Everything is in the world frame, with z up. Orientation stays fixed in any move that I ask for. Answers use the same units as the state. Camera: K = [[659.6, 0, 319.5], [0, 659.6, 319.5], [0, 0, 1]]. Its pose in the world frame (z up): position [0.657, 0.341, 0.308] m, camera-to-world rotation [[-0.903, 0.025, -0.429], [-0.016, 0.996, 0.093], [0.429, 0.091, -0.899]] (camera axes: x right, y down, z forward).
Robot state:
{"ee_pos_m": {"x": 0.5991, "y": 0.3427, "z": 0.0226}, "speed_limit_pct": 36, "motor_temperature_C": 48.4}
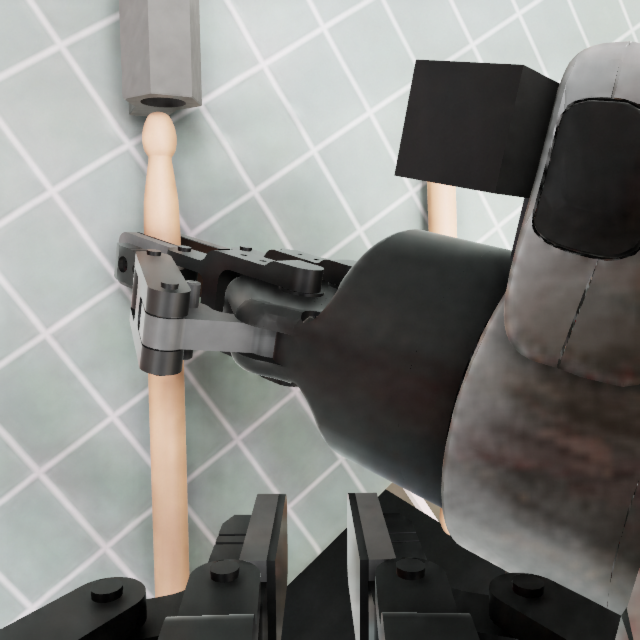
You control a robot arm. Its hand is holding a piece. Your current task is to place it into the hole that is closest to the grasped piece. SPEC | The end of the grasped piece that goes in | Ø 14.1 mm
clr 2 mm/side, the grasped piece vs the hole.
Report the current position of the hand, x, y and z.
{"x": 0.5991, "y": 0.3427, "z": 0.0226}
